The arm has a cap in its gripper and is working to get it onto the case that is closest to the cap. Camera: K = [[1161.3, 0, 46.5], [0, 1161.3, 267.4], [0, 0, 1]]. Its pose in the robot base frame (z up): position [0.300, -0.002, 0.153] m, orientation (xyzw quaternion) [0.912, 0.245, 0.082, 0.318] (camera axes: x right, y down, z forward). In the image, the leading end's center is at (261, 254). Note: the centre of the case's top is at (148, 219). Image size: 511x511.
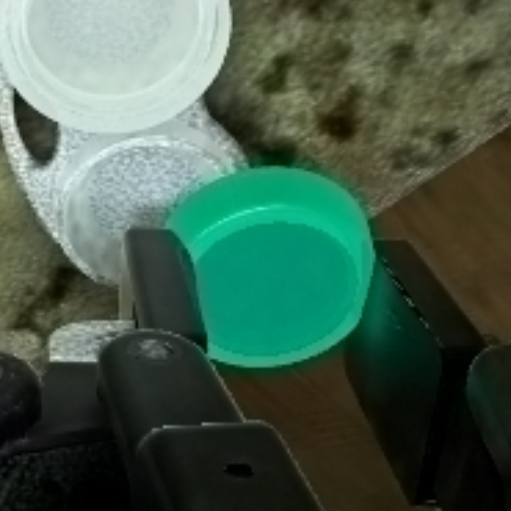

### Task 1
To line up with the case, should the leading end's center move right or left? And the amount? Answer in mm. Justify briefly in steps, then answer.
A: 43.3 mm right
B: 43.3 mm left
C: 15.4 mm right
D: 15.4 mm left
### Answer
Leading end at (261, 254), case at (148, 219)
Gap along the axis ≈ 4.6 mm
Pushed straight on, it lands at (257, 236)
Its miss has a component of 104.7 px right
Scale that way ≈ 6.79 px/mm
Offset = 104.7 / 6.79 = 15.4 mm
So: D
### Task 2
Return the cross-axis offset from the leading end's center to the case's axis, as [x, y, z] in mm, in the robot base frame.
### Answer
[-15.8, -5.6, 0.0]
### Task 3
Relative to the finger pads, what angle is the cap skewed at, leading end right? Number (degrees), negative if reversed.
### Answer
0
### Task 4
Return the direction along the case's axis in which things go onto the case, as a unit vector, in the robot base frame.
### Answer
[0.00, 0.00, -1.00]
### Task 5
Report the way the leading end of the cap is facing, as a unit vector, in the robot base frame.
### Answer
[0.00, -0.01, -1.00]
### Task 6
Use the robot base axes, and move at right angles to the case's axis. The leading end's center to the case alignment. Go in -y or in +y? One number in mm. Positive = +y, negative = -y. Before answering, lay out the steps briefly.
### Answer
Move right ≈ -15.4 mm, along [0.74, 0.67, 0.00]
Move away from the camera ≈ -6.5 mm, along [0.67, -0.74, 0.00]
y: -15.4 × 0.67 + -6.5 × -0.74 = -5.5 mm
So: -5.5
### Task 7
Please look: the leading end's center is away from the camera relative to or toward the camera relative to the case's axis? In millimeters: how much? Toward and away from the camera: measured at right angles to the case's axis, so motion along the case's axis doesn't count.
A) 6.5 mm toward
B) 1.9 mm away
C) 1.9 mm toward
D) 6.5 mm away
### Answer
D
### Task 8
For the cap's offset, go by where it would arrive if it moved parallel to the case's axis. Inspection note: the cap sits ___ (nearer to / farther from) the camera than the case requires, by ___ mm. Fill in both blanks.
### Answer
Farther from, 6.5 mm
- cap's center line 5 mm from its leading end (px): (266, 276)
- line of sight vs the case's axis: 36°
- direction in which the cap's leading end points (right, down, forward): [0.00, -0.62, 0.79]
